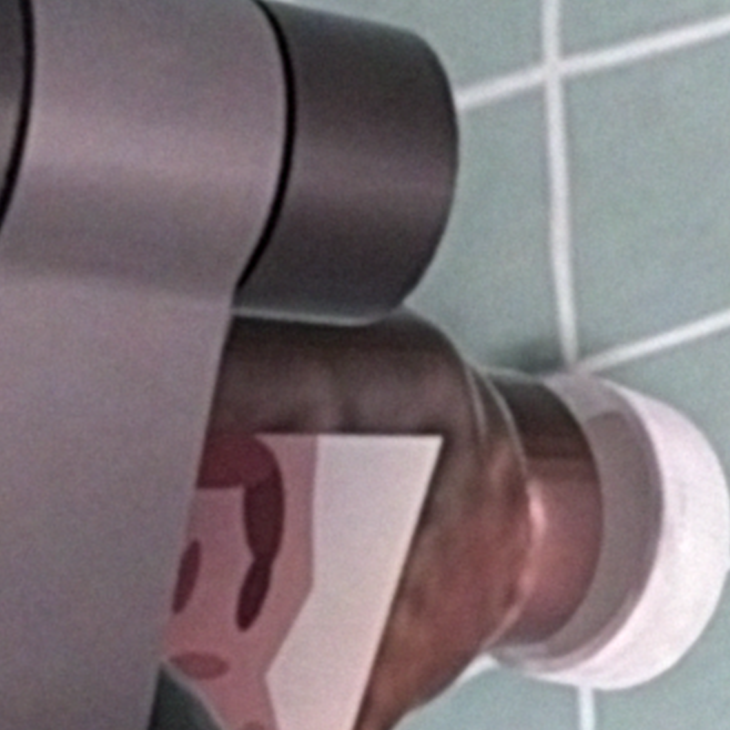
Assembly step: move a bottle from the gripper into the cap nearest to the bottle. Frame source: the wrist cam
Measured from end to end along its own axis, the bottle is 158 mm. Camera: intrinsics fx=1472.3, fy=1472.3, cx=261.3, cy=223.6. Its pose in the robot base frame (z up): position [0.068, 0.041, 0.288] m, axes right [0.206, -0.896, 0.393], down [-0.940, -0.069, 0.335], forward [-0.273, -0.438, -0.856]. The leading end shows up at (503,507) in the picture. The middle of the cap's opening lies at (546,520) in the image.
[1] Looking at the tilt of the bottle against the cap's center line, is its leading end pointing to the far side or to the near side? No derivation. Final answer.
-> Far side
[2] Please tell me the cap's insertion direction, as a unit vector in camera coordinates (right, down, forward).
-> [0.81, 0.31, 0.49]
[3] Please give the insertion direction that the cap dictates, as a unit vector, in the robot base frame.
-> [-0.26, -0.97, 0.00]
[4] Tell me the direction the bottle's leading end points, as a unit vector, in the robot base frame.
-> [-0.06, -0.99, -0.12]
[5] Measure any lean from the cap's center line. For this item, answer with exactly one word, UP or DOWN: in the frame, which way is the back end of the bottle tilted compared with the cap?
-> DOWN
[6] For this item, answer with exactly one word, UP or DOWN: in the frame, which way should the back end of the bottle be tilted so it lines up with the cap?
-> UP
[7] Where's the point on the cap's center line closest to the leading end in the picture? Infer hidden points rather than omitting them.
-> (501,507)
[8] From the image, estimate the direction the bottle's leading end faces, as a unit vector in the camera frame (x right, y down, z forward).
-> [0.83, 0.08, 0.56]
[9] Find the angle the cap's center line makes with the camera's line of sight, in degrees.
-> 46.7°
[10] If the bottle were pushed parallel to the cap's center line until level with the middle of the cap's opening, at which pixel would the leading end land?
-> (548,520)
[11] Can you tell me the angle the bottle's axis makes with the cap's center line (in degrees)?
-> 13.5°
